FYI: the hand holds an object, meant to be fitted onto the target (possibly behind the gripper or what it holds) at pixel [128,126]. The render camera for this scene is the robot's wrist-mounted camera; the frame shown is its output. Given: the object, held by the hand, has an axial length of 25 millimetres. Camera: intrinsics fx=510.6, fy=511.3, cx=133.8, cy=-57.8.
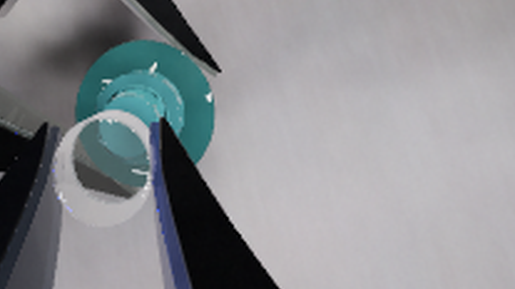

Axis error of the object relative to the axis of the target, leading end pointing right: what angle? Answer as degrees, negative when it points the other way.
-3

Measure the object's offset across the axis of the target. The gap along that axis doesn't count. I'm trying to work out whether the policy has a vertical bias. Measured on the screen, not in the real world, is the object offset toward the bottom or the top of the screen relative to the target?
Bottom

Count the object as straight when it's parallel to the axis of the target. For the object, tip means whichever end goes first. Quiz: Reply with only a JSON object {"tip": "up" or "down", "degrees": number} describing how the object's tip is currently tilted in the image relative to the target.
{"tip": "down", "degrees": 3}

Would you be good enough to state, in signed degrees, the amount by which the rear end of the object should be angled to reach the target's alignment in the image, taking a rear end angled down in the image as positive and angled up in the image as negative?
+3°
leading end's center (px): (113, 156)
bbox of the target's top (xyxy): [98, 95, 158, 159]
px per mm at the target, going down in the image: 4.4

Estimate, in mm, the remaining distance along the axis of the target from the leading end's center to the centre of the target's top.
Hard to tell from nearly end-on: roughly 0 to 8 mm. A look from the side would settle it.
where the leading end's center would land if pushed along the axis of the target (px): (114, 155)
